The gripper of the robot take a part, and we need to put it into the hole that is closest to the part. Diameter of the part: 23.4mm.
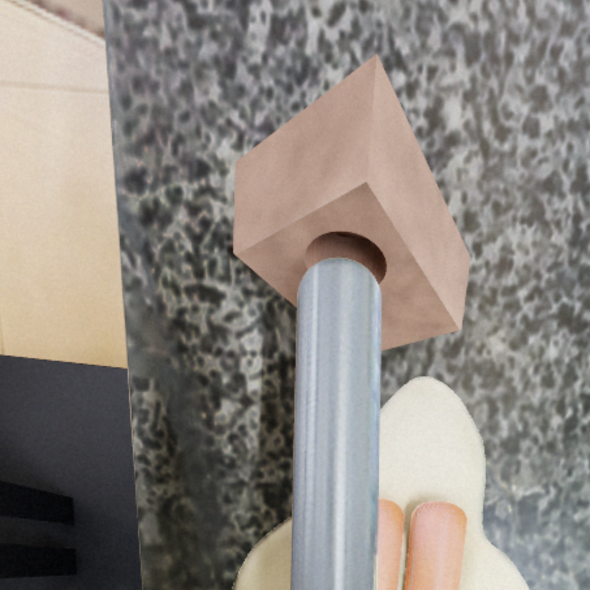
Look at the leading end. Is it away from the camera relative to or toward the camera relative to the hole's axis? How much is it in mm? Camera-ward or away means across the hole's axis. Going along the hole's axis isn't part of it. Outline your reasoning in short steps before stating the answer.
Leading end at (339, 299), hole at (345, 265)
Gap along the axis ≈ 17.8 mm
Pushed straight in, it lands at (345, 223)
Its miss has a component of 42.1 px toward the camera
Scale that way ≈ 2.76 px/mm
Offset = 42.1 / 2.76 = 15.3 mm
Answer: Toward, 15.3 mm
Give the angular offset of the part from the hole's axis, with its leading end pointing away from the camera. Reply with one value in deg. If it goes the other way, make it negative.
14
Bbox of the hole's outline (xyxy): [304, 231, 386, 293]
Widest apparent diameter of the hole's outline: 83 px
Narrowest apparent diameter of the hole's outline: 61 px
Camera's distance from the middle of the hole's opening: 16.6 cm
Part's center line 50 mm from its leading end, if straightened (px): (326, 488)
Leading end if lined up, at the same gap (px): (341, 331)
